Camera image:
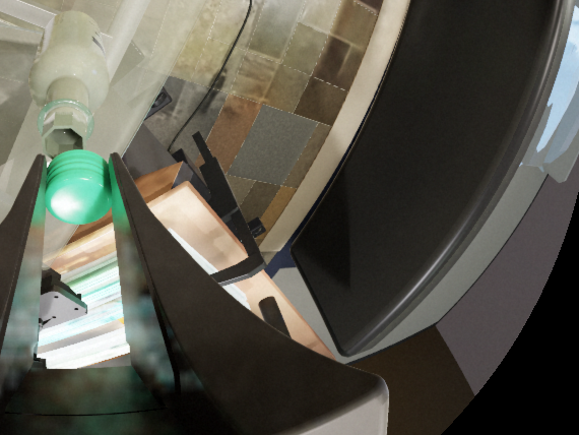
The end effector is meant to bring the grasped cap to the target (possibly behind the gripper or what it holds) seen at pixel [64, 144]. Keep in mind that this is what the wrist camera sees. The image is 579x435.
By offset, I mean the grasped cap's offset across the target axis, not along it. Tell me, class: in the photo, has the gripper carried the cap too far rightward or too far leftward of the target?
It has carried it too far rightward.
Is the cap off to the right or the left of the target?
It's off to the right.
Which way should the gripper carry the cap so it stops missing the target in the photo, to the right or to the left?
It should carry it to the left.
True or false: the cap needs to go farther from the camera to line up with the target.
False
